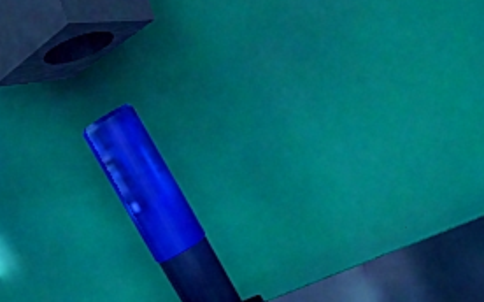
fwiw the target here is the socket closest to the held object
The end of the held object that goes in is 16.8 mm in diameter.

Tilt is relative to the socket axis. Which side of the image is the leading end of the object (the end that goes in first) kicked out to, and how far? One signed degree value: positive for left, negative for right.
10.3°
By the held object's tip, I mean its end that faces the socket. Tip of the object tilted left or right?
Left
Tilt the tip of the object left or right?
Right
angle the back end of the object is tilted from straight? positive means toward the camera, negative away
-6.0°
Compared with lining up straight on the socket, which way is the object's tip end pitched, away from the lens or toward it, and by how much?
Toward the lens, 6.0°
